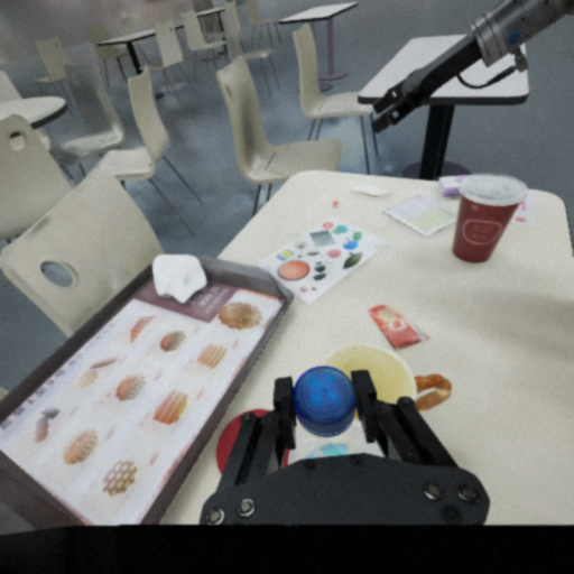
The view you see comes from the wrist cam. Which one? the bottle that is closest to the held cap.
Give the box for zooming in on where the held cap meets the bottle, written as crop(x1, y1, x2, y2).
crop(270, 370, 390, 490)
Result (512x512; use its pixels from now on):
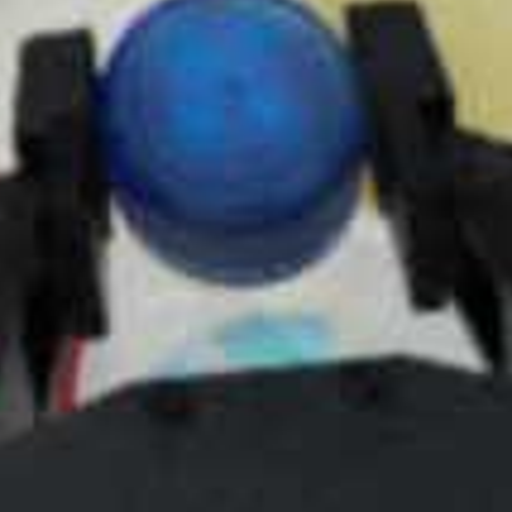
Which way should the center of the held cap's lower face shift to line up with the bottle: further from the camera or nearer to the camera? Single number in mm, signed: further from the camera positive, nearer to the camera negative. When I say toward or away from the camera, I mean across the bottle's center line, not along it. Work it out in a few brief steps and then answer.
Leading end at (234,160), bottle at (285,290)
Gap along the axis ≈ 23.2 mm
Pushed straight on, it lands at (240,241)
Its miss has a component of 50.0 px further from the camera
Scale that way ≈ 7.6 px/mm
Offset = 50.0 / 7.6 = 6.6 mm
=> -6.6
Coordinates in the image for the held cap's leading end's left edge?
(107,162)
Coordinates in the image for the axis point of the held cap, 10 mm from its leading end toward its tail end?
(231,121)
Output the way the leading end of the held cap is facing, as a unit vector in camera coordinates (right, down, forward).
[0.12, 0.71, 0.70]
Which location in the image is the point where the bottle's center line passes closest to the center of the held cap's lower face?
(283,212)
